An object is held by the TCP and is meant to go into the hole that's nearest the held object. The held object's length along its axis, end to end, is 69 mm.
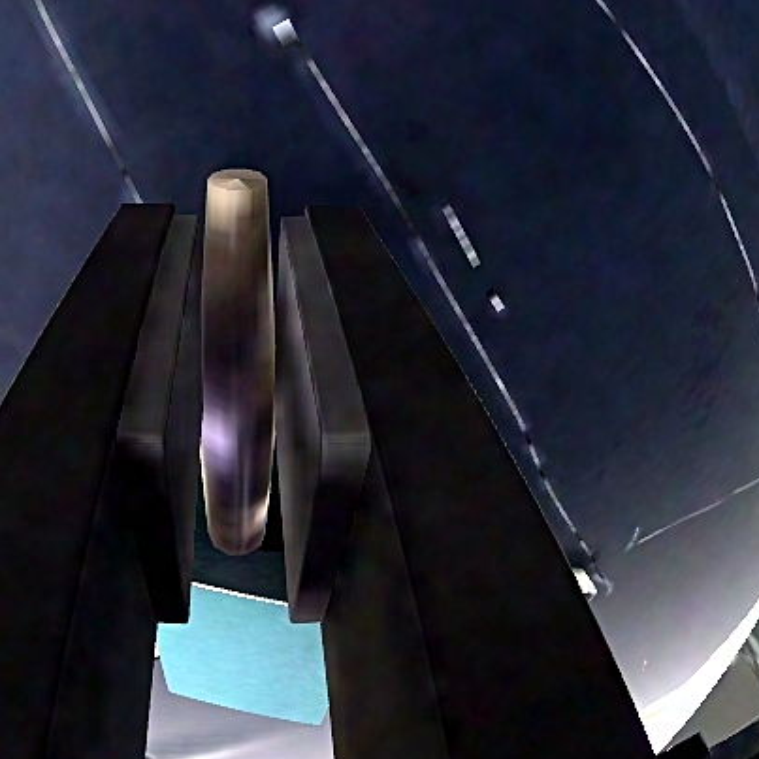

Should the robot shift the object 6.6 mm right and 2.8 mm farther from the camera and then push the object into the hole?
Not yet. Swing the object's rear end 8 degrees farther from the camera, pivoting on its leading end. Then make that move, and slide it straight in.
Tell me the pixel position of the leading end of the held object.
(236, 531)
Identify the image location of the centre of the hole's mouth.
(271, 525)
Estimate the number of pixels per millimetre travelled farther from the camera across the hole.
3.9
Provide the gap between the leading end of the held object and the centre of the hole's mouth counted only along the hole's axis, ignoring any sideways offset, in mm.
1.3 mm
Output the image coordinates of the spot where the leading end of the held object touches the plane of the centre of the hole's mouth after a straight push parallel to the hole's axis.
(236, 535)
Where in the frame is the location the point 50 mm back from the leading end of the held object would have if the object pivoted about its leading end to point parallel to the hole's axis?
(237, 294)
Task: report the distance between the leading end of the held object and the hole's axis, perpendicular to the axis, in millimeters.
7.1 mm
